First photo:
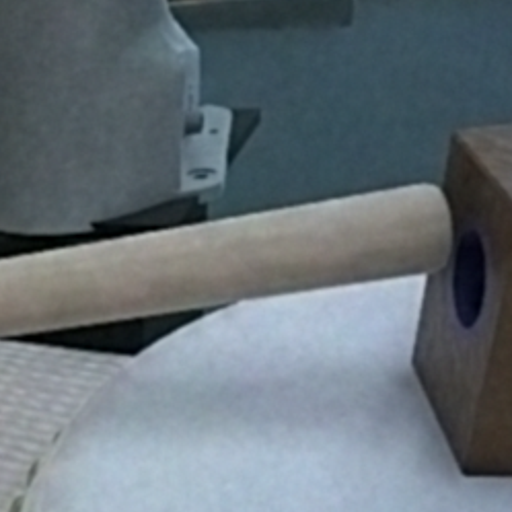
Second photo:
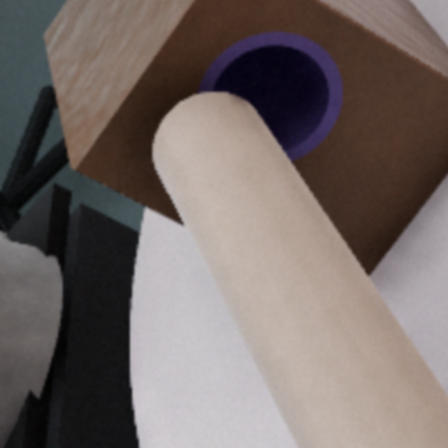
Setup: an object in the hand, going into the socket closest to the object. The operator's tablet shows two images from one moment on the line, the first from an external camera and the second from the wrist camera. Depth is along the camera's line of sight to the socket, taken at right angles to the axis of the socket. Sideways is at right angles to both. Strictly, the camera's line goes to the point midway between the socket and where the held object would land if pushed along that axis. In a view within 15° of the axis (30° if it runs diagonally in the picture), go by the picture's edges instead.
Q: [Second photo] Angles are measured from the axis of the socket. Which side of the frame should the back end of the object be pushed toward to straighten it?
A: Left
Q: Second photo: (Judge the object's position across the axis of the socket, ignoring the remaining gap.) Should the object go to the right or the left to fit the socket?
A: It should go to the right.
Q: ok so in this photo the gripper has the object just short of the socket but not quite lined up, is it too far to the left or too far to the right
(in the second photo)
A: too far to the left
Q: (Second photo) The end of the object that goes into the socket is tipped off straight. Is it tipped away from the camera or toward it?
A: toward
